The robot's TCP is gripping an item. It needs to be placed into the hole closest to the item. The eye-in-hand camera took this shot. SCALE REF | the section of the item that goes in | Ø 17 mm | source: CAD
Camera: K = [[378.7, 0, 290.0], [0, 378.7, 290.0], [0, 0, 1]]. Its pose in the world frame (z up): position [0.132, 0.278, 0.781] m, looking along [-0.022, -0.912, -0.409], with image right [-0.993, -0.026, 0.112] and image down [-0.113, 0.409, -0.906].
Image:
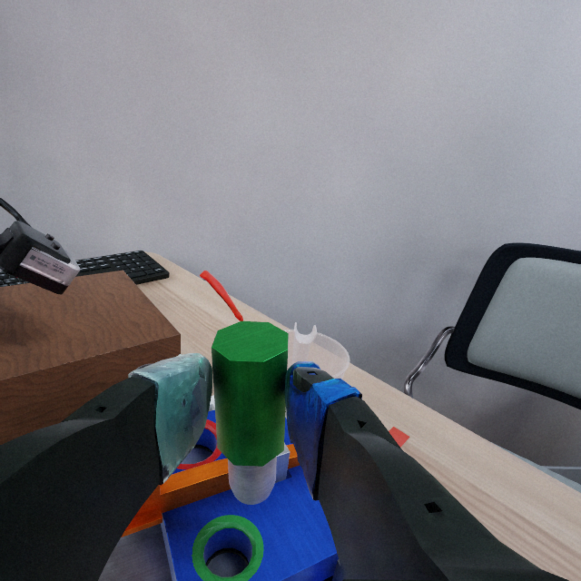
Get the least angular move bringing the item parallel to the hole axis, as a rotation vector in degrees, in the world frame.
[0, -4, 0]
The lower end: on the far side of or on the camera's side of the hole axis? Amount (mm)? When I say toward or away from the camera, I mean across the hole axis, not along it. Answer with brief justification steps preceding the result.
Lower end at (252, 487), hole at (228, 548)
Gap along the axis ≈ 27.3 mm
Pushed straight in, it lands at (247, 534)
Its miss has a component of 14.6 px away from the camera
Scale that way ≈ 2.62 px/mm
Offset = 14.6 / 2.62 = 5.6 mm
So: Far side, 5.6 mm
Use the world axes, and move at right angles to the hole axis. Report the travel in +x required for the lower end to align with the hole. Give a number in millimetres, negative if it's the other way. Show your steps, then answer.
Move right ≈ -6.9 mm, along [-1.00, -0.06, 0.00]
Move away from the camera ≈ -5.6 mm, along [0.06, -1.00, 0.00]
x: -6.9 × -1.0 + -5.6 × 0.06 = 6.6 mm
So: 6.6
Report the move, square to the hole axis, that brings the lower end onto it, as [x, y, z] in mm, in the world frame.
[6.6, 6.0, 0.0]
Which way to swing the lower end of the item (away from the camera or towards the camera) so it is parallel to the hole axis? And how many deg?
0°
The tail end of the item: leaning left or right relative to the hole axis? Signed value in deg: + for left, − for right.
4
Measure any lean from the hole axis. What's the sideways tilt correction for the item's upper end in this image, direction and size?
Right, 4°
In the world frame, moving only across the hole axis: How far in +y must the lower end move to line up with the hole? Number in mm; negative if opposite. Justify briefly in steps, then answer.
Move right ≈ -6.9 mm, along [-1.00, -0.06, 0.00]
Move away from the camera ≈ -5.6 mm, along [0.06, -1.00, 0.00]
y: -6.9 × -0.06 + -5.6 × -1.0 = 6.0 mm
So: 6.0
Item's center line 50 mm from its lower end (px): (251, 376)
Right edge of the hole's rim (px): (254, 549)
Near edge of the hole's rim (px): (225, 577)
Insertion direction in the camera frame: [-0.11, 0.91, 0.41]
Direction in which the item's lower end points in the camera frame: [-0.04, 0.91, 0.42]
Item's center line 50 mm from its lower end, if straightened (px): (263, 376)
